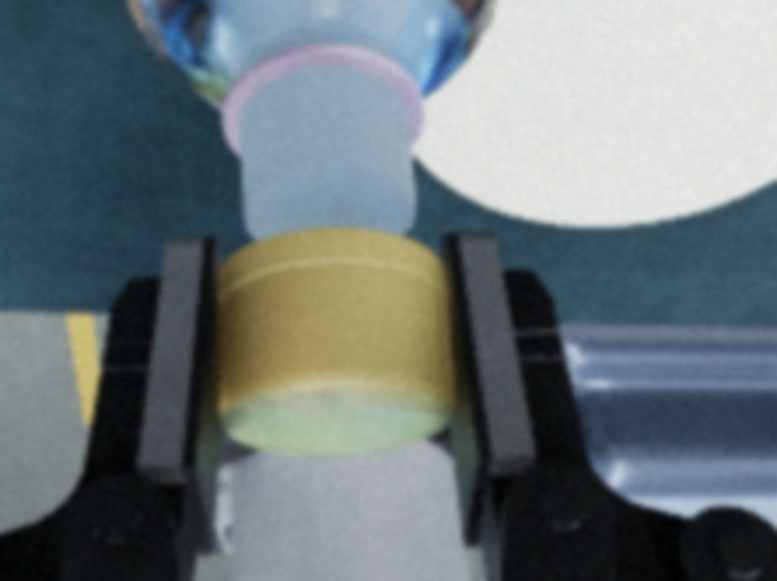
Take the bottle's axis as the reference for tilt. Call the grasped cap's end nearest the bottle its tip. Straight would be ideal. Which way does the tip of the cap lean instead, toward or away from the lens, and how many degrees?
Toward the lens, 8°
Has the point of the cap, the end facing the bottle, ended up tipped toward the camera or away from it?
Toward the camera
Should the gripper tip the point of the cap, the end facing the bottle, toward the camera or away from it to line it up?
Away from it
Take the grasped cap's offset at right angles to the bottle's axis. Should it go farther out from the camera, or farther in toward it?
Farther out from the camera, 9.2 mm.
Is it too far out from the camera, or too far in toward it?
Too far in toward the camera, 9.2 mm.
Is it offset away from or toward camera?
Toward
